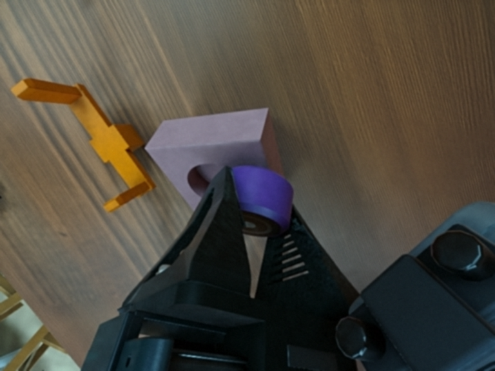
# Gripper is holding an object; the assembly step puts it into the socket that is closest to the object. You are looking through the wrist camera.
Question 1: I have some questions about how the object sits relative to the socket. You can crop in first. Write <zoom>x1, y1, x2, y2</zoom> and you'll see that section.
<zoom>70, 50, 340, 320</zoom>
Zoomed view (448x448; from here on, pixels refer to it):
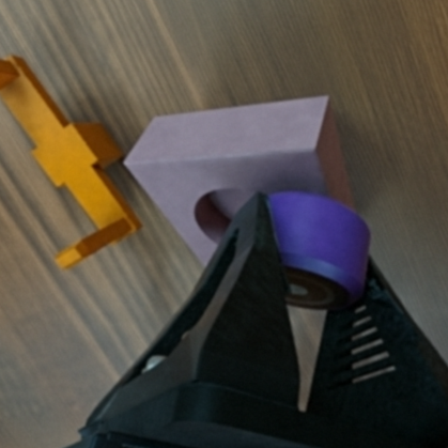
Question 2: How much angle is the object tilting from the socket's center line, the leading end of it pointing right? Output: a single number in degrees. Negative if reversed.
-1.1
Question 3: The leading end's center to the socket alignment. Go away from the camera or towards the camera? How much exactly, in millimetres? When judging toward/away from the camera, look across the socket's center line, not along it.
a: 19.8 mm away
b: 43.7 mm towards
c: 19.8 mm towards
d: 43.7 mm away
a
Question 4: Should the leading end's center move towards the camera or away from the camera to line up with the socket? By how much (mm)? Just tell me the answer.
Away, 19.8 mm
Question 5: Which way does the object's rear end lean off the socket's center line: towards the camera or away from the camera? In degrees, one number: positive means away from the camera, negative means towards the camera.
8.5
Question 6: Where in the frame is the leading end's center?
(310,222)
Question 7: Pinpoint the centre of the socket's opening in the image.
(249,228)
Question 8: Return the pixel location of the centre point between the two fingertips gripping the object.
(304,235)
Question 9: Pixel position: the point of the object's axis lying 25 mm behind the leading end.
(295,284)
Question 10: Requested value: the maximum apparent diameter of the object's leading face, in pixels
115 px
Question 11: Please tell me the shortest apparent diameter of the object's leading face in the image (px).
56 px
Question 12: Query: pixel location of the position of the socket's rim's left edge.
(193,211)
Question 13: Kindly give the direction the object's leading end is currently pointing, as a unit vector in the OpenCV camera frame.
[0.21, -0.86, 0.47]
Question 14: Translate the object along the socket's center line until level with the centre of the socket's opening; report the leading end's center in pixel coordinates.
(311,215)
